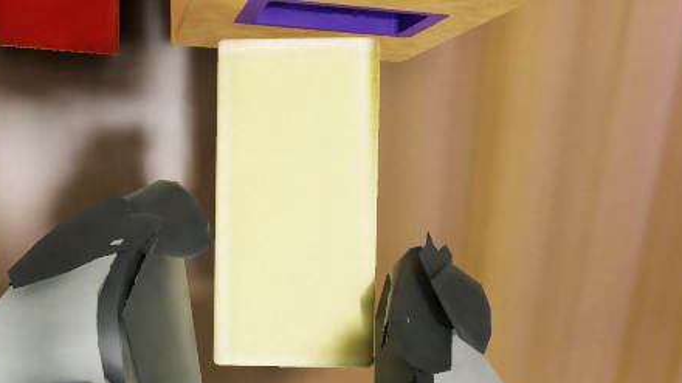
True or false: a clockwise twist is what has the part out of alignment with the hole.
False

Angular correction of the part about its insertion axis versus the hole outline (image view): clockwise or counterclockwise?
clockwise

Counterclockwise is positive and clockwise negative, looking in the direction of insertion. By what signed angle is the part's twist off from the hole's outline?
+19°

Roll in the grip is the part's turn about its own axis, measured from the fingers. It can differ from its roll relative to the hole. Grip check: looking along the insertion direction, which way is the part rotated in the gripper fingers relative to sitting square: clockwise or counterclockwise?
Counterclockwise

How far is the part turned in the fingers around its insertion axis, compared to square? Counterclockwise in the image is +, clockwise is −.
3°

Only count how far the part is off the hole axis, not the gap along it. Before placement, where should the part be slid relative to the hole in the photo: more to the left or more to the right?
It should be slid more to the right.

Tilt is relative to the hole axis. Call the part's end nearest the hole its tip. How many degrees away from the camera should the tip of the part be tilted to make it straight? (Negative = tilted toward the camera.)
-9°

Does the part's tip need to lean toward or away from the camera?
It needs to lean toward the camera.
